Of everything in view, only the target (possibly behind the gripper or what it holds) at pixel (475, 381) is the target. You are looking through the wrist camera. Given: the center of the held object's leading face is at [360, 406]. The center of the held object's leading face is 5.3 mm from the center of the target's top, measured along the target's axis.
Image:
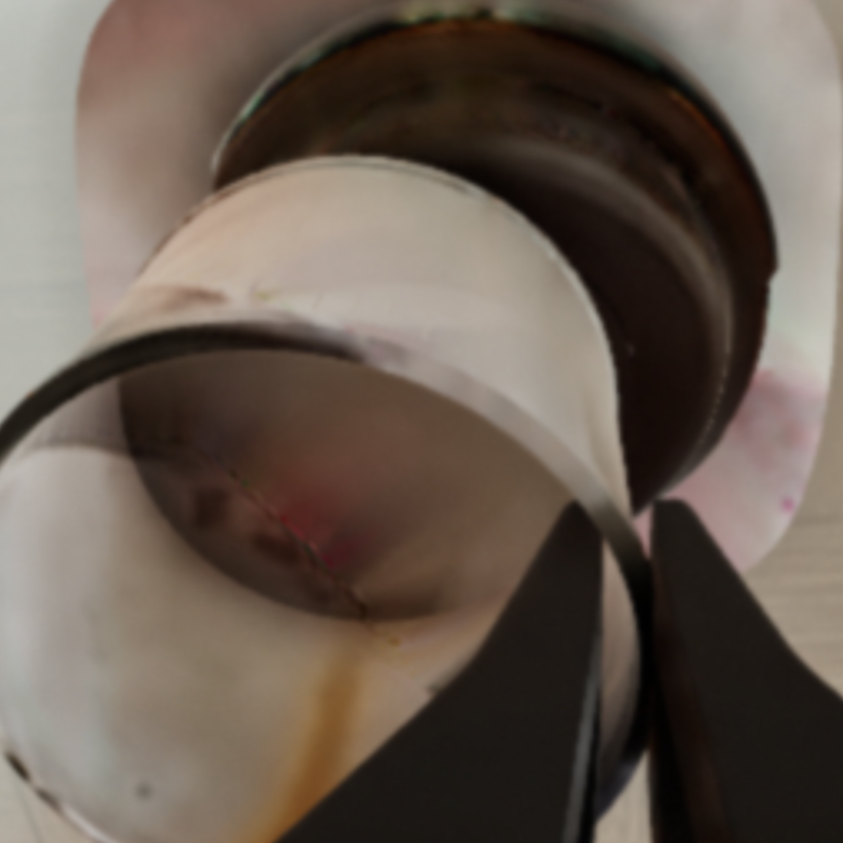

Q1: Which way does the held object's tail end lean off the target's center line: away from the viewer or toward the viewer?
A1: Toward

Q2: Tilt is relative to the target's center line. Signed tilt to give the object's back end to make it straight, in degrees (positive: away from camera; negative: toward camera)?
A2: +5°

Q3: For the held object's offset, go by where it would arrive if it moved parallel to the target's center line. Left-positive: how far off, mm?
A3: 14 mm

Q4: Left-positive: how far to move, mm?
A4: -14 mm

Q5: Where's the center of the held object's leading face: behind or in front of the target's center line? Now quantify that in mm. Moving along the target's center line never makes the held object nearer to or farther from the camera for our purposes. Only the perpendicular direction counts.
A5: Behind, 3 mm

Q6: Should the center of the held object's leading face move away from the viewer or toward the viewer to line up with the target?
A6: Toward

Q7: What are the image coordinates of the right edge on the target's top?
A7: [659, 406]

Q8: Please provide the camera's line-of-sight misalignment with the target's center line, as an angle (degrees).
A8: 29 degrees

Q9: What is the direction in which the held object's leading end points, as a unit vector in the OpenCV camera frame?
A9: [-0.02, -0.33, 0.94]

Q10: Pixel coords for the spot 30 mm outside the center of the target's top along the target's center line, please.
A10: [468, 517]

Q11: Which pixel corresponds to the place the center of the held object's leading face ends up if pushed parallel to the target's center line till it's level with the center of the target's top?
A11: [364, 385]

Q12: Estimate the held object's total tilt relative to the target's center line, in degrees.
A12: 5 degrees
